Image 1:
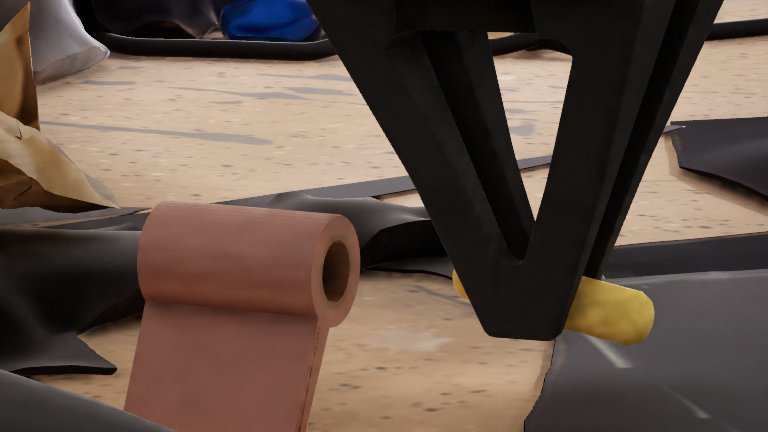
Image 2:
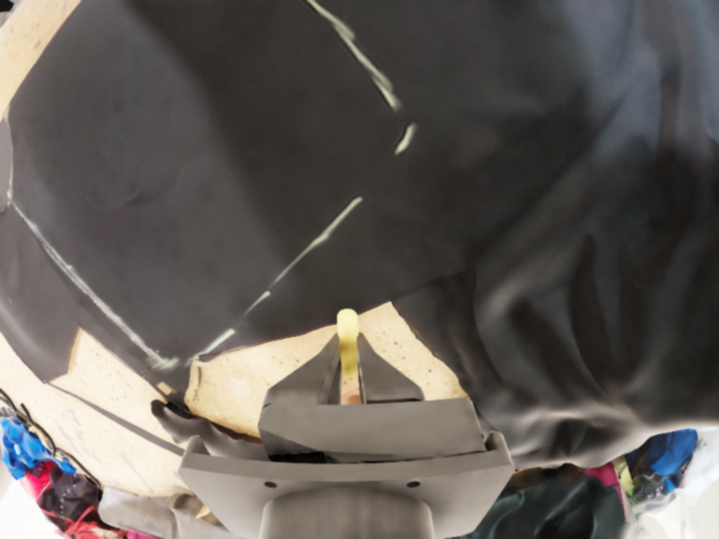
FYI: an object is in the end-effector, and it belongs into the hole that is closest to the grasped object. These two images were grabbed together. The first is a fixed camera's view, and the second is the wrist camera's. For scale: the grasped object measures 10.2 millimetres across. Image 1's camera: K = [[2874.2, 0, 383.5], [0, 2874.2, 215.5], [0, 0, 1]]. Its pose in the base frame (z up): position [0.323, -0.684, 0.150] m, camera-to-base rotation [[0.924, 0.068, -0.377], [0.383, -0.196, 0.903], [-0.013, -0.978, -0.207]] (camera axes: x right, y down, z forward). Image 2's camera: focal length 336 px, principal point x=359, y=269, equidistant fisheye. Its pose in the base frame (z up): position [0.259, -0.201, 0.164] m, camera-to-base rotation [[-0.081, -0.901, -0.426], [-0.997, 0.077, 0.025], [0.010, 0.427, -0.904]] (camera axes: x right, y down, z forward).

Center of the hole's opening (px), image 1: x=336, y=271
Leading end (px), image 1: x=457, y=271
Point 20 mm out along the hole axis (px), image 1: x=430, y=280
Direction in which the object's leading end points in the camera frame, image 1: [-0.90, -0.24, 0.38]
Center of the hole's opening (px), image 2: x=356, y=401
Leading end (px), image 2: x=350, y=375
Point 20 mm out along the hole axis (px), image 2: x=355, y=378
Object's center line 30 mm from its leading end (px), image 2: x=347, y=326
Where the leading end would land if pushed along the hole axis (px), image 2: x=352, y=404
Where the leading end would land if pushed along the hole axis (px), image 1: x=341, y=260
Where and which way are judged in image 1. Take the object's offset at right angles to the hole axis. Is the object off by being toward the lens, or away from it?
Away from the lens, 1.8 mm.
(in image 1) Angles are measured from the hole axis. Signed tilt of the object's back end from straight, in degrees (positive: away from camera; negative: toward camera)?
+2°
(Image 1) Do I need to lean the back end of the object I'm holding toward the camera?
Yes.
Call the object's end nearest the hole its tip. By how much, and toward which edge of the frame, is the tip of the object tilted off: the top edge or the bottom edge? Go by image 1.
9° toward the top edge
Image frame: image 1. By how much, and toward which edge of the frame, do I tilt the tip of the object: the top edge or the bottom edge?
9° toward the bottom edge
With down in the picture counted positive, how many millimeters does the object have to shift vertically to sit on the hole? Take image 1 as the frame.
2.2 mm
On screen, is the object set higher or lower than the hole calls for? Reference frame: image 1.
higher
